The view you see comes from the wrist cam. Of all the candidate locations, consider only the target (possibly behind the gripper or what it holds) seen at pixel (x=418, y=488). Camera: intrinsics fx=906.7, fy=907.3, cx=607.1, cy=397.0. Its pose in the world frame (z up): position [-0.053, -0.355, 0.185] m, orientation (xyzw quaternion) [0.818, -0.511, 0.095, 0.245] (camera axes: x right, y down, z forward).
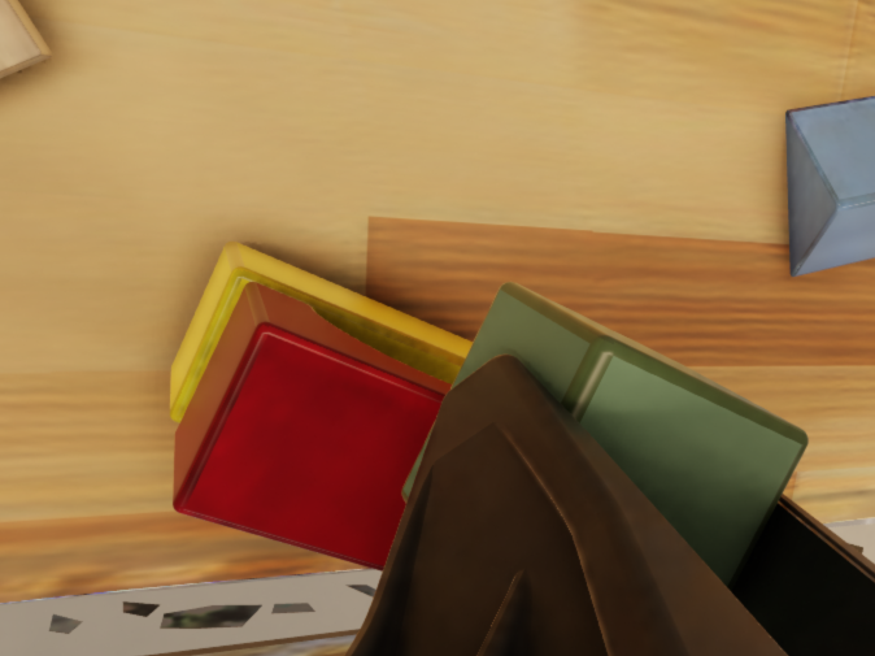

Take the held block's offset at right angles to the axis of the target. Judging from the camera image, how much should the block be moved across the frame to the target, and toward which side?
12.5 mm toward the left

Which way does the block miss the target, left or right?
right
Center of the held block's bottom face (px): (547, 426)

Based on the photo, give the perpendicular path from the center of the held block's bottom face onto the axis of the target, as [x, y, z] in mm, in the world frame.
[-20.4, 2.6, 0.0]

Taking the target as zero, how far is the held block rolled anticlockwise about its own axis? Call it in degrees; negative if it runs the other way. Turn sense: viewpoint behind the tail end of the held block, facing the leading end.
0.4

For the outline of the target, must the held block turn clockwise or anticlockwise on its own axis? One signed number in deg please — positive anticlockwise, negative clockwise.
-0.4

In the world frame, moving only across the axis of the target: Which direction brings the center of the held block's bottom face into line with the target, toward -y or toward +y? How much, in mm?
2.6 mm +y
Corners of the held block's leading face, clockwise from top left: (500, 275), (684, 365), (587, 555), (394, 494)

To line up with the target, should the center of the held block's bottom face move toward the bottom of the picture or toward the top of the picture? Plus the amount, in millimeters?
16.3 mm down

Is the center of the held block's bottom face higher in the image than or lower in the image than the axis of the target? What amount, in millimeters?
16.3 mm higher
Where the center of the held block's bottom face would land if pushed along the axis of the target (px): (493, 374)
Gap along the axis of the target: 23.1 mm

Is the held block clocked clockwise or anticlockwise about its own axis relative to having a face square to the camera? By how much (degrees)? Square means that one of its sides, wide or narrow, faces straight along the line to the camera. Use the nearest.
16.9 degrees anticlockwise
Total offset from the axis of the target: 20.5 mm
